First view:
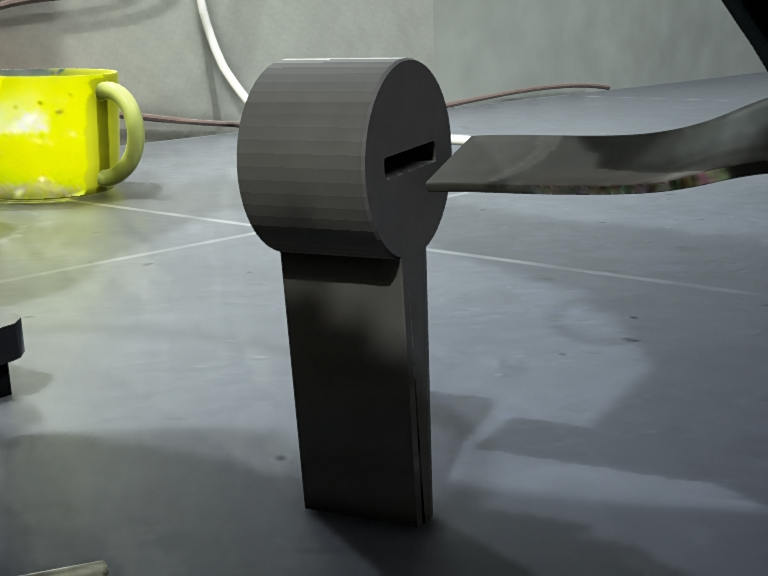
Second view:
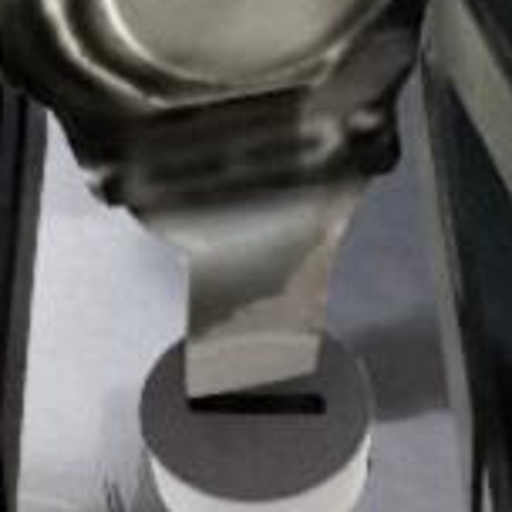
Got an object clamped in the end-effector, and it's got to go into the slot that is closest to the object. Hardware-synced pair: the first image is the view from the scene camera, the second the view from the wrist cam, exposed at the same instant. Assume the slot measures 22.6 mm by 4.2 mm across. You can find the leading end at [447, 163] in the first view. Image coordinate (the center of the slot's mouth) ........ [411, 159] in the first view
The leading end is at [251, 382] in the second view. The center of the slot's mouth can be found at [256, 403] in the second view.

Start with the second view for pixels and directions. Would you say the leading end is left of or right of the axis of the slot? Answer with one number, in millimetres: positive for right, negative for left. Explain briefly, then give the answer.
Leading end at [251, 382], slot at [256, 403]
Gap along the axis ≈ 7.3 mm
Pushed straight in, it lands at [253, 401]
Its miss has a component of 2.5 px left
Scale that way ≈ 6.15 px/mm
Offset = 2.5 / 6.15 = 0.4 mm
Final answer: -0.4
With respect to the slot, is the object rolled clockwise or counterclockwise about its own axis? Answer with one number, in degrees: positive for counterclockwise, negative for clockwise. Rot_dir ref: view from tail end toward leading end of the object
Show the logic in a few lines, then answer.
Across its leading end, its midline runs from [188, 395] to [313, 367]
Matched to the slot, that would run from [187, 380] to [316, 382]
So it's rolled about 17° counterclockwise
Final answer: 17
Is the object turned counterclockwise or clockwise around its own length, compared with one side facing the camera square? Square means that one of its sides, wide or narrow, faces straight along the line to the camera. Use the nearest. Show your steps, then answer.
Across its leading end, its midline runs from [188, 395] to [313, 367]
Square to the camera, that would run from [187, 385] to [316, 377]
So it's rolled about 11° counterclockwise
Final answer: Counterclockwise
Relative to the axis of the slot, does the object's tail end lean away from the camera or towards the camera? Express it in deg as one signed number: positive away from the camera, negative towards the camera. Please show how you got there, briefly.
Leading end at [251, 382]
50 mm back along its center line: [239, 205]
If it were straight, that would be at [237, 203]
The difference has a component of 2.2 px towards the camera
At about 6.06 px/mm, that's 2.2 / 6.06 = 0.4 mm
Its tail end leans asin(0.4 / 50) = 0° that way
Final answer: 0
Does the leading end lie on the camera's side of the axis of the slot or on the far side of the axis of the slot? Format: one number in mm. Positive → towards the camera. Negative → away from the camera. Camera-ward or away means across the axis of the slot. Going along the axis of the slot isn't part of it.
-0.6
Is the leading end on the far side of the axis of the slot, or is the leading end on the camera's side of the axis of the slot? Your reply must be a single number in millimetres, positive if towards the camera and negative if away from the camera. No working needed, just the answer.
-0.6
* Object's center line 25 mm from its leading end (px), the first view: [574, 165]
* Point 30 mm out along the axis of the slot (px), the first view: [561, 163]
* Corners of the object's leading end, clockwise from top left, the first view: [467, 134], [468, 144], [427, 193], [424, 182]
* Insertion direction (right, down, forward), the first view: [-0.89, -0.07, 0.45]
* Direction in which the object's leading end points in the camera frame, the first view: [-0.89, -0.06, 0.46]
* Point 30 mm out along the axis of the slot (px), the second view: [249, 316]
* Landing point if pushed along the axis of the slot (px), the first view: [412, 162]
